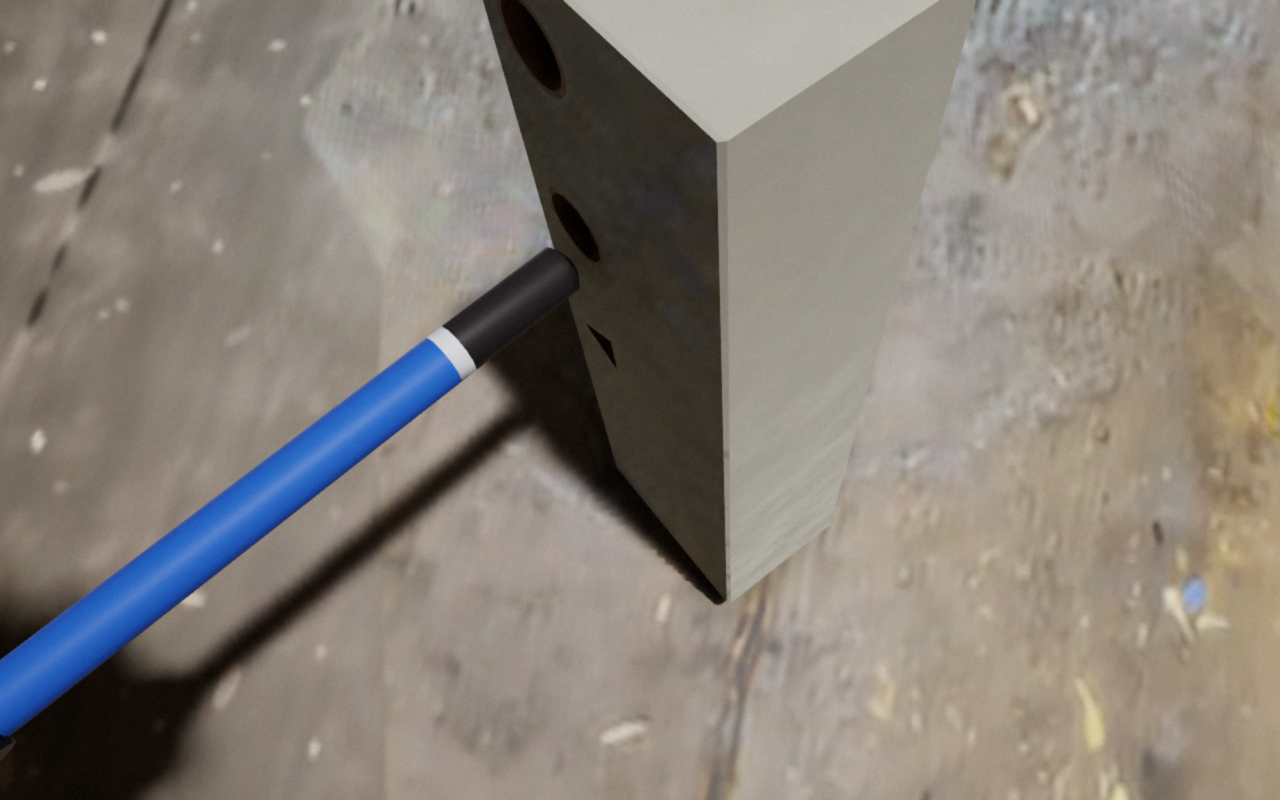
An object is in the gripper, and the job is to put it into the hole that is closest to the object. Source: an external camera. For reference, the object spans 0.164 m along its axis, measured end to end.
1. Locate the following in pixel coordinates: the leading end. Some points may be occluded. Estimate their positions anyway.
(569, 263)

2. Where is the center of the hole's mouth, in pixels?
(575, 227)

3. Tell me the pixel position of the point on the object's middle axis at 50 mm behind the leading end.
(269, 494)

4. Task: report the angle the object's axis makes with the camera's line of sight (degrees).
70 degrees

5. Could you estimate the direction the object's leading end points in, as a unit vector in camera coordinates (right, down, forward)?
[0.72, -0.62, 0.31]

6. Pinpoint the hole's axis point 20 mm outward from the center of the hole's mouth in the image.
(454, 308)

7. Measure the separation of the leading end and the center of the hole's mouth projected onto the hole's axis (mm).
2.8 mm

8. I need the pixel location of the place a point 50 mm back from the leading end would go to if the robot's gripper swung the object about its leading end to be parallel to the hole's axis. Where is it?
(257, 472)

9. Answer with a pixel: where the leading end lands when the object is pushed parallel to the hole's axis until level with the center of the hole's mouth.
(585, 252)

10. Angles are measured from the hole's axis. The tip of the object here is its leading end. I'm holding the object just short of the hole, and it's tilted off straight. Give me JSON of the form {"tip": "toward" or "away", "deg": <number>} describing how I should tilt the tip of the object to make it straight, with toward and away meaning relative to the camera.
{"tip": "toward", "deg": 7}

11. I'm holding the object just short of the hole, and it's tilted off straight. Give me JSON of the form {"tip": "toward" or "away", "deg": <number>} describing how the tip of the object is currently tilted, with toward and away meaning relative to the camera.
{"tip": "away", "deg": 7}

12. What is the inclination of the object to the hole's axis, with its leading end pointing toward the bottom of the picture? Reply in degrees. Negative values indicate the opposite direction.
-4

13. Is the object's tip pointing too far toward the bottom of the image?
No

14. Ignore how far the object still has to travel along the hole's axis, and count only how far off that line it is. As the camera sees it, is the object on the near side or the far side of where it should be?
the far side

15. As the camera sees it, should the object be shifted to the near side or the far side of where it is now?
the near side
